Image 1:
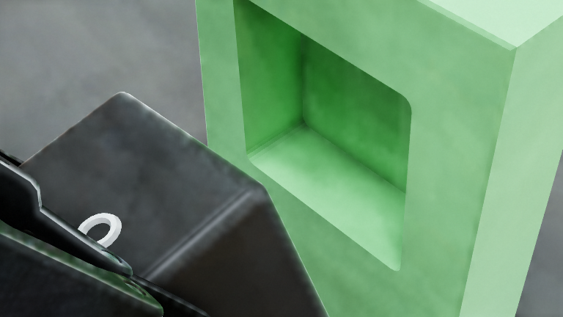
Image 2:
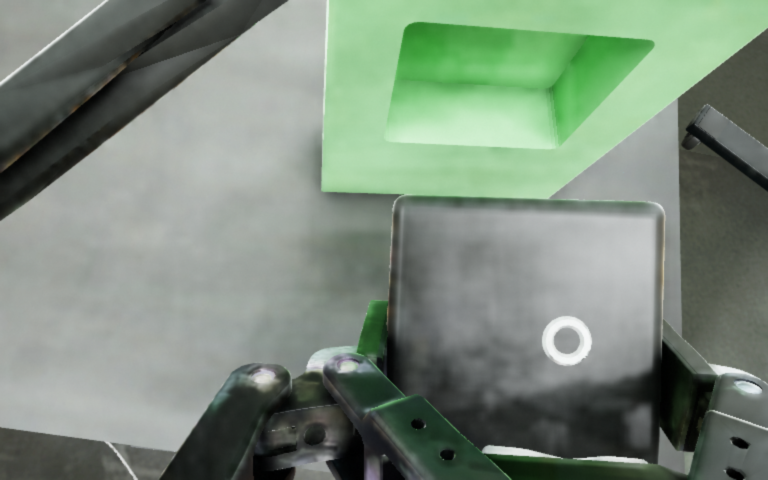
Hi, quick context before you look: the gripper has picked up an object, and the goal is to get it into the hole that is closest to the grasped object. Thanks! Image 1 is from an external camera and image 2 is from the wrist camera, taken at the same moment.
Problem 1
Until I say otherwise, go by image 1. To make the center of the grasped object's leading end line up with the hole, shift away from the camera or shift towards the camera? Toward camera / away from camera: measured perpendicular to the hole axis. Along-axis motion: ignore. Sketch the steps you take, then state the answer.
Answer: Image 1: leading end at [233, 213], hole at [317, 134]
Image 2: leading end at [510, 210], hole at [498, 99]
Let g be the gap along the axis, d the offset away from image 1's camera, and s the offset downward in image 1
s ≈ 5.8 mm
In image 1 it looks 34.4 mm out along the axis: 0.85 g + 0.53 d - 0.01 s = 34.4
In image 2 it looks 1.1 mm across the axis (right is positive): -0.85 d + 0.52 s = 1.1
Solving: g = 39.1 mm, d = 2.3 mm
Answer: Towards
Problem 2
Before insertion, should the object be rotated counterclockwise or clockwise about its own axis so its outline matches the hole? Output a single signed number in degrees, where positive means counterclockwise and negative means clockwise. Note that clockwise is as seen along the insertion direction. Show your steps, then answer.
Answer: Across its leading end, its midline runs from [167, 165] to [312, 272]
Matched to the hole, that would run from [160, 150] to [318, 286]
So it's rolled about 11° counterclockwise
Answer: -11
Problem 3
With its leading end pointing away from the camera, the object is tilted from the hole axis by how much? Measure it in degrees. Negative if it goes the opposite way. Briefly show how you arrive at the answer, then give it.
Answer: Leading end at [233, 213]
20 mm back along its center line: [183, 256]
If it were straight, that would be at [182, 248]
The difference has a component of 4.7 px away from the camera
At about 1.22 px/mm, that's 4.7 / 1.22 = 3.9 mm
Its rear end leans asin(3.9 / 20) = 11° that way, so its leading end points towards the camera
Answer: -11
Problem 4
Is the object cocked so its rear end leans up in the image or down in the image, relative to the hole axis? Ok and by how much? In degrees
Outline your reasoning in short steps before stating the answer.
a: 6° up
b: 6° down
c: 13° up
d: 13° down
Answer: Leading end at [233, 213]
20 mm back along its center line: [183, 256]
If it were straight, that would be at [182, 248]
The difference has a component of 7.3 px down in the image
At about 3.4 px/mm, that's 7.3 / 3.4 = 2.1 mm
Its rear end leans asin(2.1 / 20) = 6° that way, so its leading end points up in the image
Answer: b
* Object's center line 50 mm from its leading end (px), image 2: [506, 359]
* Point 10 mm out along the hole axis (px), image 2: [500, 125]
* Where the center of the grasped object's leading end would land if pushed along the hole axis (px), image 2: [502, 107]
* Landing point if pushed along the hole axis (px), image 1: [324, 151]
